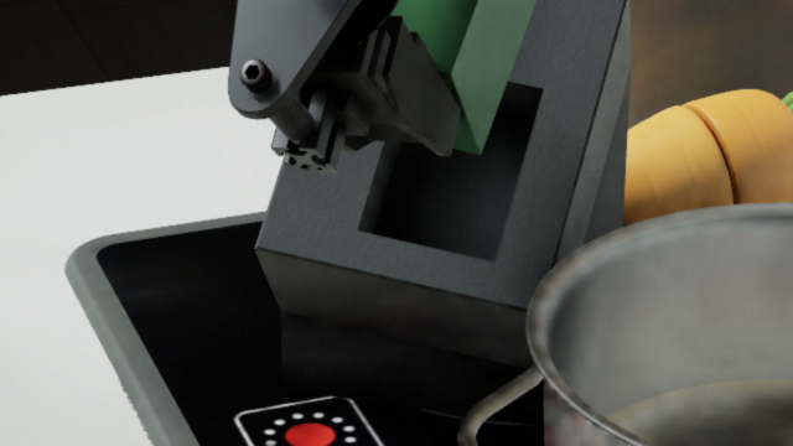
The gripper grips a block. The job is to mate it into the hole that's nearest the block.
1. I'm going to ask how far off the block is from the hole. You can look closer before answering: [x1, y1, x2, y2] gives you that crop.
[260, 0, 660, 400]
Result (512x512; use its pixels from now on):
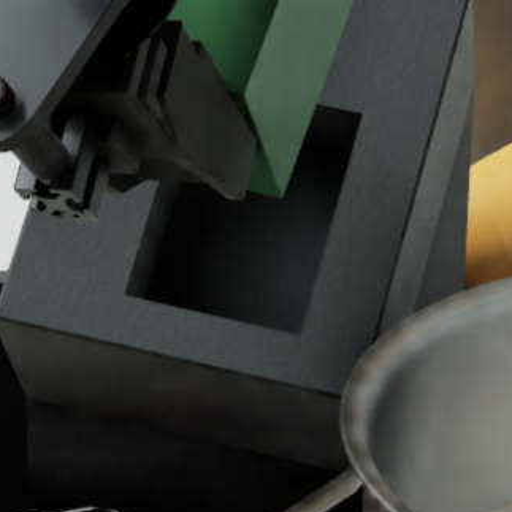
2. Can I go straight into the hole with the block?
Not yet. Tilt the block's rear end 5 deg right and 2 deg toward the camera, pivoting on its leading end. Turn it 3 deg counterclockwise, as seen from its rear end. Move the block 3.7 mm left and 10.4 mm toward the camera. Then guide it straight in.
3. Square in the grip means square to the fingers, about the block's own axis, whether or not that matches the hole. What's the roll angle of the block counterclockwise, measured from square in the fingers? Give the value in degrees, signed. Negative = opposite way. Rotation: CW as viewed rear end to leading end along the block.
-7
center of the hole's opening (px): [244, 203]
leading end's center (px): [243, 81]
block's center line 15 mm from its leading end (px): [228, 38]
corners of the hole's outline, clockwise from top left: [190, 77], [362, 113], [299, 335], [123, 294]
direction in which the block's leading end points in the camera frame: [0.19, 0.39, 0.90]
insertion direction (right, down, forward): [0.10, 0.37, 0.92]
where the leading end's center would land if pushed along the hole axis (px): [255, 145]
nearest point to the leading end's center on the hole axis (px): [232, 141]
